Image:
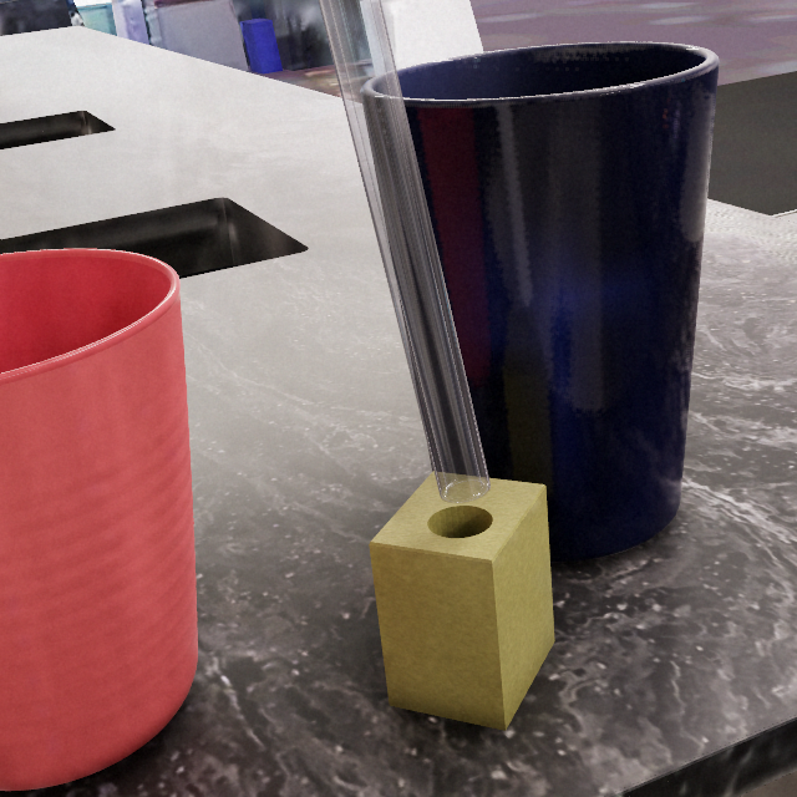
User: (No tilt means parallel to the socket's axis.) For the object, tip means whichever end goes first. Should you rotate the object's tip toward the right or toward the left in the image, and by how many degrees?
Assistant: Toward the left, 7°
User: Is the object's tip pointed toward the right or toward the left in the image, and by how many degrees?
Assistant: Toward the right, 7°
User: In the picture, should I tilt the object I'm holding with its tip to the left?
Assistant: Yes
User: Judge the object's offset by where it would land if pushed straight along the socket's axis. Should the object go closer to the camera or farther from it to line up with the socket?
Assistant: Farther
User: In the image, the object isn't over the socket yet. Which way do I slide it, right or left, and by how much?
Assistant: Left, 1.5 mm
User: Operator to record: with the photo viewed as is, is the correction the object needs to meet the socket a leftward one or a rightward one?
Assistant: Leftward
